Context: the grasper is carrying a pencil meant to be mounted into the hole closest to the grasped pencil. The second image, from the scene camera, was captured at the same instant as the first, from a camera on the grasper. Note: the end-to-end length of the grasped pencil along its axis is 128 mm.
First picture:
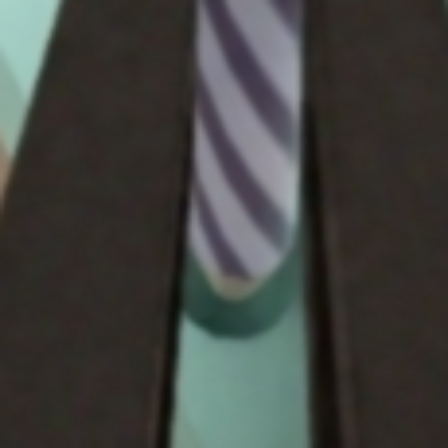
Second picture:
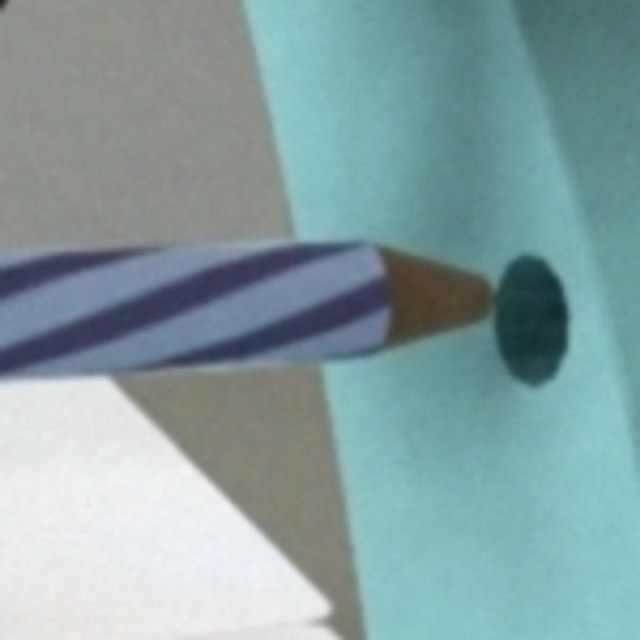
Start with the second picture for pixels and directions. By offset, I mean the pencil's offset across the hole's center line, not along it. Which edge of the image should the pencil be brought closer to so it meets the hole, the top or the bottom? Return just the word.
bottom
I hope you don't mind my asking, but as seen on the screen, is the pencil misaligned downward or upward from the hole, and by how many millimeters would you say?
Upward, 1.8 mm
